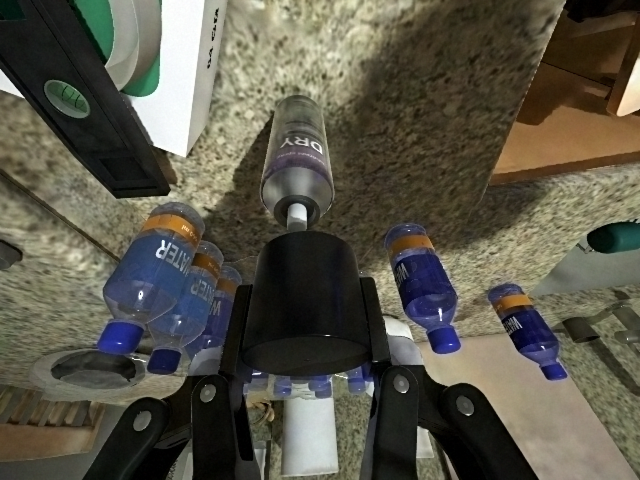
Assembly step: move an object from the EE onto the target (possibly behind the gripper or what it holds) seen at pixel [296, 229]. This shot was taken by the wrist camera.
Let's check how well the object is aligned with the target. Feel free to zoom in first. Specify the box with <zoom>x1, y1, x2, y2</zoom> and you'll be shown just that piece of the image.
<zoom>180, 190, 360, 370</zoom>
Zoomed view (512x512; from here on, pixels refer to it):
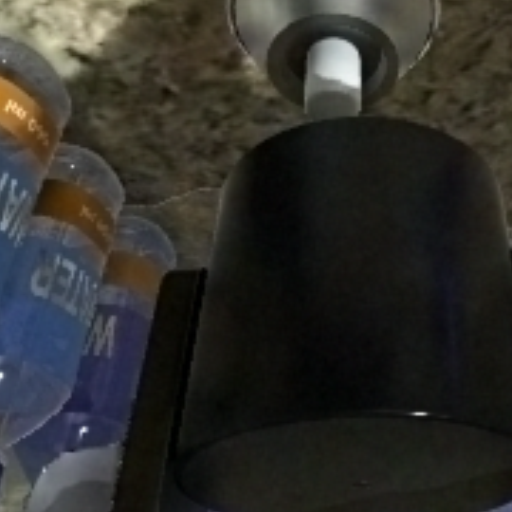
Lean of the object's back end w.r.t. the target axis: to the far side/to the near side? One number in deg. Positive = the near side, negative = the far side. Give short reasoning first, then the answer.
If it were straight, the object would be seen about 54° from end-on
It's seen about 54° from end-on
Its back end leans 54 - 54 = 0°
Answer: 0
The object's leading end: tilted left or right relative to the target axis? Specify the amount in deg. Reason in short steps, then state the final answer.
Leading end at (362,212)
30 mm back along its center line: (363,368)
If it were straight, that would be at (366,368)
The difference has a component of 2.8 px left
At about 6.44 px/mm, that's 2.8 / 6.44 = 0.4 mm
Its back end leans asin(0.4 / 30) = 1° that way, so its leading end points right
Answer: Right, 1°
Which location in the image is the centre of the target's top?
(332,111)
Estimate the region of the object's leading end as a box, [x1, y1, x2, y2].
[221, 116, 501, 284]
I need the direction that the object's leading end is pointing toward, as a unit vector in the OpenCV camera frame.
[-0.04, -0.74, 0.67]
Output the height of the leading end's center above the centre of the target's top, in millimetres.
27.4 mm
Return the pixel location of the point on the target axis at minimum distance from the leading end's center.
(330,216)
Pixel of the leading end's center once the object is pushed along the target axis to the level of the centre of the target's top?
(360,107)
